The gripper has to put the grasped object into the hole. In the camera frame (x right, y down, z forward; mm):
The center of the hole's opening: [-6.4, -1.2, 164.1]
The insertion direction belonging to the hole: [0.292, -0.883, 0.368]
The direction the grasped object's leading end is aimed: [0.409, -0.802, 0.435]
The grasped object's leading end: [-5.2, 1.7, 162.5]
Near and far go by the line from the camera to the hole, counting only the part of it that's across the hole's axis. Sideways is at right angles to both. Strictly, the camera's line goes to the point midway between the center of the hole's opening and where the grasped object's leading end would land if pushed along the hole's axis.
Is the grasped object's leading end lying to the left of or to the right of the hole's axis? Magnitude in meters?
0.0020 m right
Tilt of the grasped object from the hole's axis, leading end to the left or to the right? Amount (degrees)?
8° right
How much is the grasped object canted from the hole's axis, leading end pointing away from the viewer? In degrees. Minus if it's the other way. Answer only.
4
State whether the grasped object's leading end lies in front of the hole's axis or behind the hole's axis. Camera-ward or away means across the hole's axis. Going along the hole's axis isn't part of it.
in front
